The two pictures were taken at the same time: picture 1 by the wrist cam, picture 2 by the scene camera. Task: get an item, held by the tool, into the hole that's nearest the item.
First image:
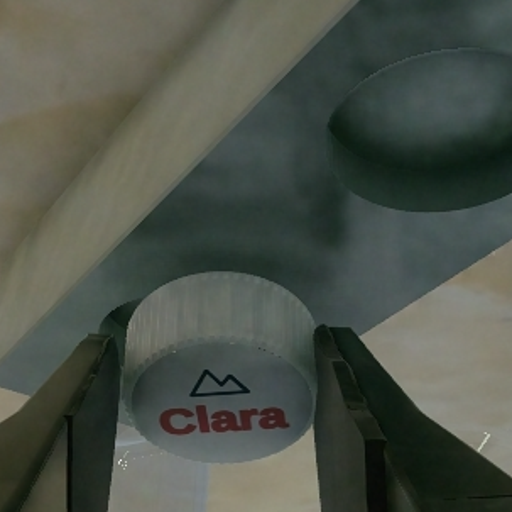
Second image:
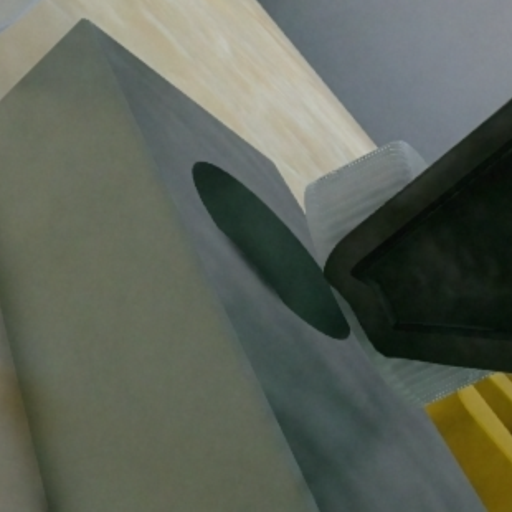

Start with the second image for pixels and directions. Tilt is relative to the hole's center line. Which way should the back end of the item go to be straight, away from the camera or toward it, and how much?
Away from the camera, 3 degrees.
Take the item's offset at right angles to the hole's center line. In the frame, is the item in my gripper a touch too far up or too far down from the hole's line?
down
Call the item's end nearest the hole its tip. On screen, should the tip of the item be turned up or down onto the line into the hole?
down
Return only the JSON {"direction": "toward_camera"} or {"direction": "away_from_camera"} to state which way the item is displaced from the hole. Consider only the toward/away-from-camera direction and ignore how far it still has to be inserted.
{"direction": "toward_camera"}
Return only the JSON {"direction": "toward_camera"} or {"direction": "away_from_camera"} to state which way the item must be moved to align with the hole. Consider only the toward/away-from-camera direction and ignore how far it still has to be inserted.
{"direction": "away_from_camera"}
